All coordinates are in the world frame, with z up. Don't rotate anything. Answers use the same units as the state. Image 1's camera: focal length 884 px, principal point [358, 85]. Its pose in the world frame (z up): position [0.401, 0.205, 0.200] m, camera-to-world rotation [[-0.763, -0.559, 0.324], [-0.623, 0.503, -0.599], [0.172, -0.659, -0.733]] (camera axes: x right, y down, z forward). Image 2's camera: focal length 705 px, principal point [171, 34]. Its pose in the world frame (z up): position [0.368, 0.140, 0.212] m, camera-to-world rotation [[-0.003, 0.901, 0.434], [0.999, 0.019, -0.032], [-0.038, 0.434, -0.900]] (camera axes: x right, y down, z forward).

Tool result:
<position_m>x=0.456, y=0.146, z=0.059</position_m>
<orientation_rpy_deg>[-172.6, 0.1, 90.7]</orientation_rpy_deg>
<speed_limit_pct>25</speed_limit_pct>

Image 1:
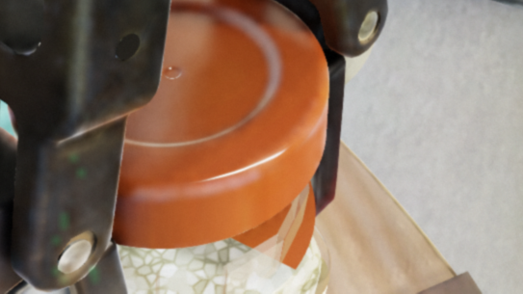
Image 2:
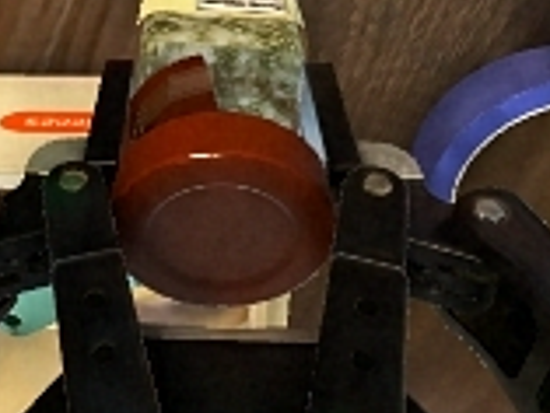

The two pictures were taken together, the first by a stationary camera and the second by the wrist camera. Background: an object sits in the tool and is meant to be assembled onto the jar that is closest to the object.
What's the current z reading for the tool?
0.059
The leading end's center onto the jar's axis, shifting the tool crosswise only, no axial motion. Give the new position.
x=0.454, y=0.146, z=0.059
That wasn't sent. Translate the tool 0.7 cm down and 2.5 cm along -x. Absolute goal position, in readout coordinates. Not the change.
x=0.431, y=0.146, z=0.052
